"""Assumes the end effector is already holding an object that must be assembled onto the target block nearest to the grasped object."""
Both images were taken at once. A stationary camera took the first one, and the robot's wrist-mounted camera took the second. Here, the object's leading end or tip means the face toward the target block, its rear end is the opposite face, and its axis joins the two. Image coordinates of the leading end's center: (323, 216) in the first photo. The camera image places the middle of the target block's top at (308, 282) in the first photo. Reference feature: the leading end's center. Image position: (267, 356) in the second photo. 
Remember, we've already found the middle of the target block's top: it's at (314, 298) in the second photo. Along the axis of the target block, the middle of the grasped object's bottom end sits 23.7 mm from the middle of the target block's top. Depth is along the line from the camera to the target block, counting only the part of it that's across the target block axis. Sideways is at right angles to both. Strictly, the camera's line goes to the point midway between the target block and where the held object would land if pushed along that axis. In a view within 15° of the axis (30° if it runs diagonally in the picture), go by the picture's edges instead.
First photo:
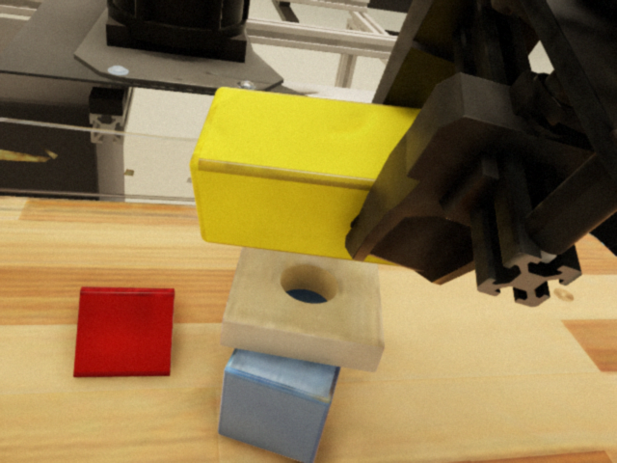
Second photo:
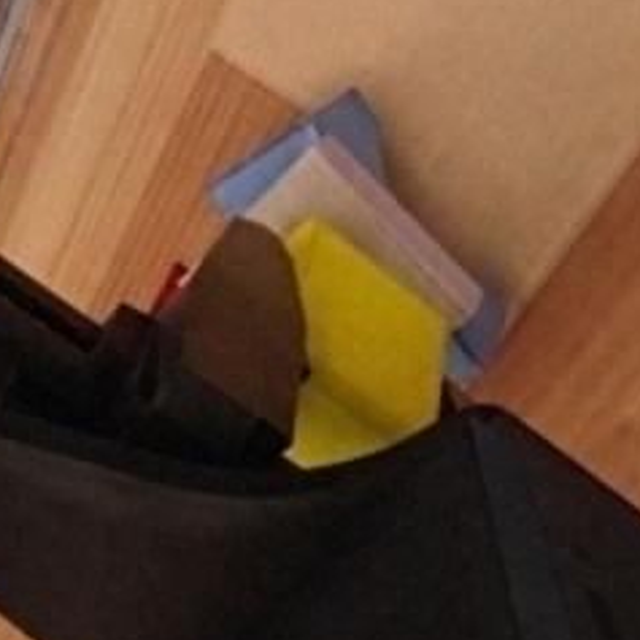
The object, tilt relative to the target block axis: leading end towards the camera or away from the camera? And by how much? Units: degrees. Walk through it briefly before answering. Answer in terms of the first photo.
If it were straight, the object would be seen about 58° from end-on
It's seen about 40° from end-on
Its rear end leans 58 - 40 = 18° towards the camera, so its leading end points away from the camera
So: away, 18°

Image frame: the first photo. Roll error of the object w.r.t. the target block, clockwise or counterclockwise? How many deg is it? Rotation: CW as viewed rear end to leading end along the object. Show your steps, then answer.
Across its leading end, its midline runs from (213, 203) to (434, 230)
Matched to the target block, that would run from (213, 205) to (434, 228)
So it's rolled about 1° clockwise
So: clockwise, 1°

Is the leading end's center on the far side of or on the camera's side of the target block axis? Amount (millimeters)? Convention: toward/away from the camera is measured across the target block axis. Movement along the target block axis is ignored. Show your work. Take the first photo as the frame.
The first photo: leading end at (323, 216), target block at (308, 282)
The second photo: leading end at (267, 356), target block at (314, 298)
Let g be the gap along the axis, d the offset away from the first photo's camera, and s the offset to the right in the first photo
s ≈ 0.0 mm
In the first photo it looks 18.2 mm out along the axis: 0.78 g + 0.63 d = 18.2
In the second photo it looks 0.3 mm across the axis (right is positive): -0.98 d + 0.18 s = 0.3
Solving: g = 23.6 mm, d = -0.3 mm
So: camera's side, 0.3 mm

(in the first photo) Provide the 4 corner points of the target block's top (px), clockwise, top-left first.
(245, 230), (378, 253), (386, 348), (219, 320)

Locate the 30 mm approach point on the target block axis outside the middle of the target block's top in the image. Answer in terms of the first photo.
(327, 196)

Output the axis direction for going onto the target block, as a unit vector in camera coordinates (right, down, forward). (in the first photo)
[-0.17, 0.81, 0.55]

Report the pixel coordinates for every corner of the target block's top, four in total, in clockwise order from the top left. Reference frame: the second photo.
(311, 143), (475, 315), (318, 440), (173, 284)

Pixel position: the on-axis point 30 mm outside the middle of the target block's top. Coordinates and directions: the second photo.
(251, 372)

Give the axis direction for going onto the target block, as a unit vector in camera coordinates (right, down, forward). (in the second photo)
[0.39, -0.28, 0.88]

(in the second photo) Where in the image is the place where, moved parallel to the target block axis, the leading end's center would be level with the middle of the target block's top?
(316, 300)

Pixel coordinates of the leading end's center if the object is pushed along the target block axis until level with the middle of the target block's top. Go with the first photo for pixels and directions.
(308, 283)

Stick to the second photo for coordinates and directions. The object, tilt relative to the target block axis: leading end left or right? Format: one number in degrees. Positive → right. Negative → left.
-17
